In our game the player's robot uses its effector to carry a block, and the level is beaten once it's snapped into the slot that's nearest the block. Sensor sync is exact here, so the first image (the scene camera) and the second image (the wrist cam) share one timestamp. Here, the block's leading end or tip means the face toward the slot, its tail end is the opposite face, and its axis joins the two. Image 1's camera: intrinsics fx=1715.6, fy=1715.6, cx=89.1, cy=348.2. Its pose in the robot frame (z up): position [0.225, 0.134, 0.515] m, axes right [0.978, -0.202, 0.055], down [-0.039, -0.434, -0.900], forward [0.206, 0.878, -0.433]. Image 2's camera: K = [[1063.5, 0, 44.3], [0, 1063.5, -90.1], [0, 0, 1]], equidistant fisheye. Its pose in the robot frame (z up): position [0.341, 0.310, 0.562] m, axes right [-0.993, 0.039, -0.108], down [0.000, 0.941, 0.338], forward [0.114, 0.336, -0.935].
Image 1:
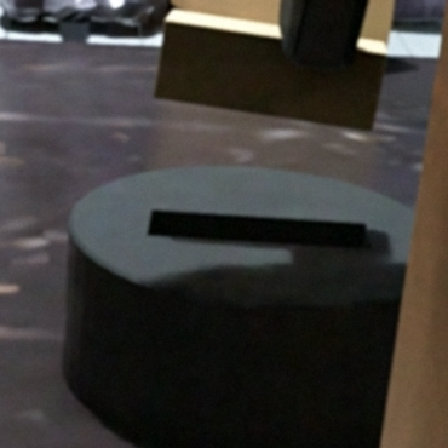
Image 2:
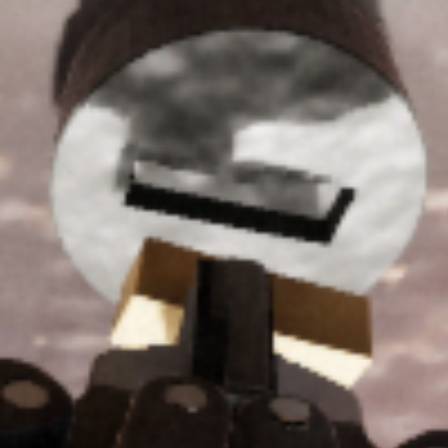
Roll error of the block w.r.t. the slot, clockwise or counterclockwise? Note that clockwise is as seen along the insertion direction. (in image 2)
clockwise
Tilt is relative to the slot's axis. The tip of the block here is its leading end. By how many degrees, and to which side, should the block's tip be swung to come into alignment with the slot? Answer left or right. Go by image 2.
6 degrees, left
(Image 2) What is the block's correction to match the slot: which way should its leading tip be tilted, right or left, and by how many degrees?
Left, 6 degrees
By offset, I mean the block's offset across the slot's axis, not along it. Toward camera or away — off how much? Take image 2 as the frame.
3.7 mm away from the camera.
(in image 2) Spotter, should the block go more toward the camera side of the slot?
Yes
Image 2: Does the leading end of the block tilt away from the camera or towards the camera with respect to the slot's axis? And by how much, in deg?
4° towards
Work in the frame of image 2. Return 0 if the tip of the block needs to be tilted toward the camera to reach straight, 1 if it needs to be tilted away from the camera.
1
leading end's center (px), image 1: (263, 108)
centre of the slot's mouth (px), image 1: (258, 229)
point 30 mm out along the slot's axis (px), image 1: (274, 79)
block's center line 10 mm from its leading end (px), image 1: (272, 56)
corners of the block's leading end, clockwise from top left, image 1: (156, 85), (369, 118), (374, 133), (153, 98)
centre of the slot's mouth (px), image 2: (240, 198)
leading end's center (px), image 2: (246, 291)
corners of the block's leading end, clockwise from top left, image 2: (144, 232), (369, 297), (340, 343), (122, 282)
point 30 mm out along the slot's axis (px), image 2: (248, 300)
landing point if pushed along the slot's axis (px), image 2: (240, 214)
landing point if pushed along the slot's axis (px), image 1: (251, 222)
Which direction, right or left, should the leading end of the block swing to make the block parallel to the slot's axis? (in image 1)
right
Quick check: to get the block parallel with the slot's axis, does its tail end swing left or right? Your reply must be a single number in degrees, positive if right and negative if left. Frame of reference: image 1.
-4
